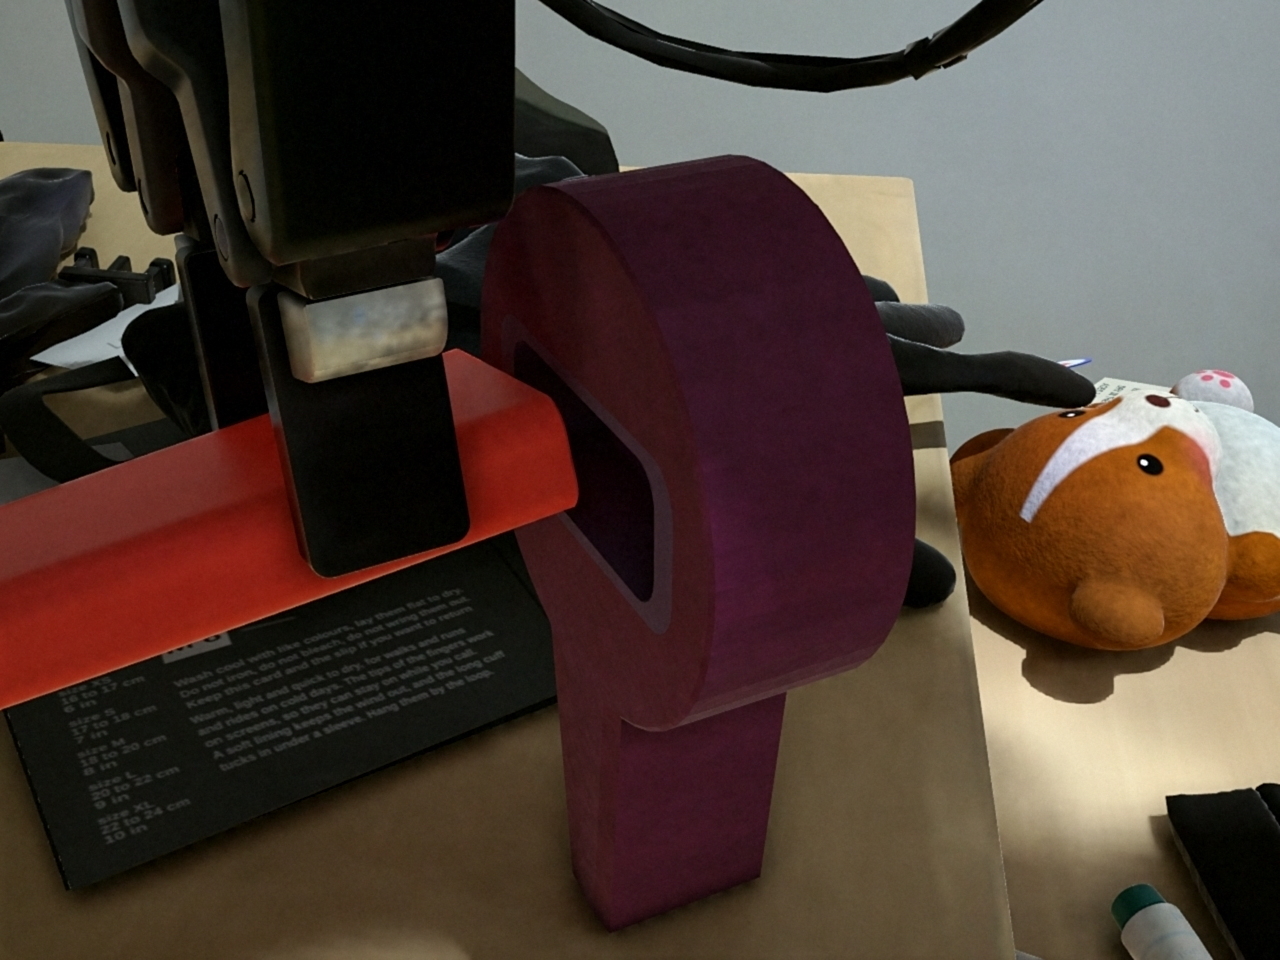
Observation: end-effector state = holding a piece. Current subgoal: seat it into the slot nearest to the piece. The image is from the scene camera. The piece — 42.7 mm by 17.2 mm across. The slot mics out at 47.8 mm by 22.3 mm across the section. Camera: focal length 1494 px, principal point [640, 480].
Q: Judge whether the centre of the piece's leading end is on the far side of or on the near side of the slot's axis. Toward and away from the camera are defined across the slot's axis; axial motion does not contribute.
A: Far side

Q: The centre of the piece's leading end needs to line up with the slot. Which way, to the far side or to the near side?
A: Near side

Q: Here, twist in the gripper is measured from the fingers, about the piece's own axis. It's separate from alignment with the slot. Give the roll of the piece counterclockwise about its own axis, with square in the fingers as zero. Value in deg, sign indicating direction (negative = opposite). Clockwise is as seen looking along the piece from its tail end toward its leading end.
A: -1

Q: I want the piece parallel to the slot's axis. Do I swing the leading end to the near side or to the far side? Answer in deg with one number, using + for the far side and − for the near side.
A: 0

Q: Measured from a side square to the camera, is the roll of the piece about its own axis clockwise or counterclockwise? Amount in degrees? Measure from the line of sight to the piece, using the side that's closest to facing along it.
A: 19° clockwise

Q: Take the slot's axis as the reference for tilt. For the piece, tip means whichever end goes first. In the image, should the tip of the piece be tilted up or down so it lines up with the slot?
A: down

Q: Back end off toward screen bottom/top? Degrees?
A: Toward screen bottom, 6°

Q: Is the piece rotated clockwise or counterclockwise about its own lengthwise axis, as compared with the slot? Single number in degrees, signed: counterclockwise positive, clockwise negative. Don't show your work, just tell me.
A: +13
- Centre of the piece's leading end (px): [514, 422]
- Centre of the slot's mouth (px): [578, 464]
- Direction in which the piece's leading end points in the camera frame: [0.87, -0.32, 0.37]
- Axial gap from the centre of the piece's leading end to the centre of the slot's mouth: 3.2 mm
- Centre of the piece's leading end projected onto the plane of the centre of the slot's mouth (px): [533, 418]
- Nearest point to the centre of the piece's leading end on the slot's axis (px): [558, 469]
